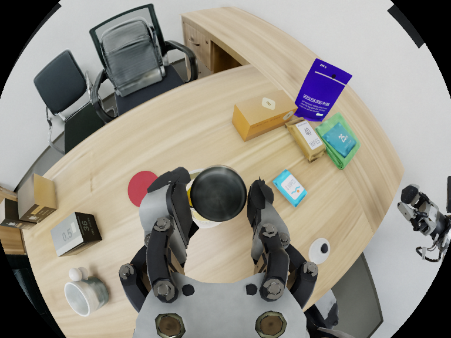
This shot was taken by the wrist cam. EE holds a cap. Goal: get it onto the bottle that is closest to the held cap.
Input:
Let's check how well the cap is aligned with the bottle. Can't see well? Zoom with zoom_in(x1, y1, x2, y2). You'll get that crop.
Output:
zoom_in(160, 130, 290, 260)
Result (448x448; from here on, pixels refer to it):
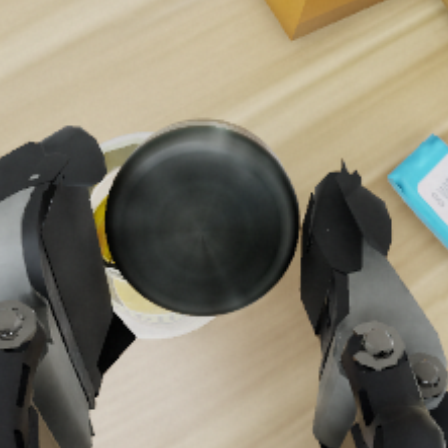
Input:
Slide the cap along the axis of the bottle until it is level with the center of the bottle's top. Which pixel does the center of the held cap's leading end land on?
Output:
(202, 215)
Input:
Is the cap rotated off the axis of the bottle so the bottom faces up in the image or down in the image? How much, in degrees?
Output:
up, 25.3°
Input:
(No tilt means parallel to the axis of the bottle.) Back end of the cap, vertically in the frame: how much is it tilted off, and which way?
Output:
25.3°, down
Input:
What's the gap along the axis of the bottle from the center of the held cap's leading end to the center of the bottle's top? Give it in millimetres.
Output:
Hard to tell from nearly end-on: roughly 5 to 21 mm. A side view would settle it.
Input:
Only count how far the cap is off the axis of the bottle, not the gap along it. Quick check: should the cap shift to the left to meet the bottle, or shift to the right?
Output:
It should shift to the left.
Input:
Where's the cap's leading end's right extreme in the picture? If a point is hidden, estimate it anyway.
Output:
(291, 208)
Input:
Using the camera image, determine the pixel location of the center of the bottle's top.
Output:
(137, 204)
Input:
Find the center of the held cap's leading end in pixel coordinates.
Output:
(203, 206)
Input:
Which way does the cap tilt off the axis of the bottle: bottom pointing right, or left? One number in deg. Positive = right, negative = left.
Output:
2.4
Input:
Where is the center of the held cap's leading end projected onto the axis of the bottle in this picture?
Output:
(133, 195)
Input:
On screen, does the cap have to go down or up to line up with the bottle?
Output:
Up
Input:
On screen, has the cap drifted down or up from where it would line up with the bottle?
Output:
Down
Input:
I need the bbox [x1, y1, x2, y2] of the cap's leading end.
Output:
[116, 118, 291, 288]
